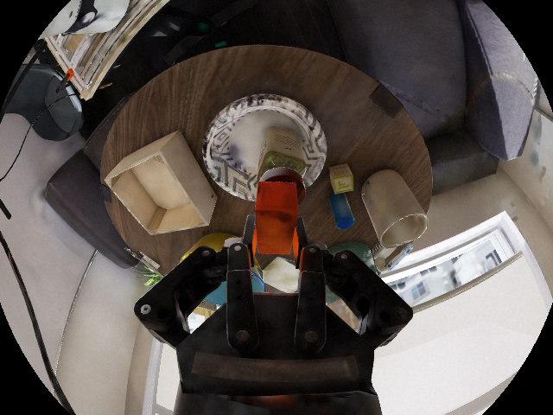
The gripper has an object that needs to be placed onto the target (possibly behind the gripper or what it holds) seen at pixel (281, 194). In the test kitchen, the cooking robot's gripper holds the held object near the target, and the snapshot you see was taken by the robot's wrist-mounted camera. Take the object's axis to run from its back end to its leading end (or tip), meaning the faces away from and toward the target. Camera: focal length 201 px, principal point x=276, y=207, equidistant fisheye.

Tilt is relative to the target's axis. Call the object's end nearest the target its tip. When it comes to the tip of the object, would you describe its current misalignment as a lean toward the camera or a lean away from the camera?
Toward
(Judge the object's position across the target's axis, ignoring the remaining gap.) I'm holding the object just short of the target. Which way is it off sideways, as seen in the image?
Left.
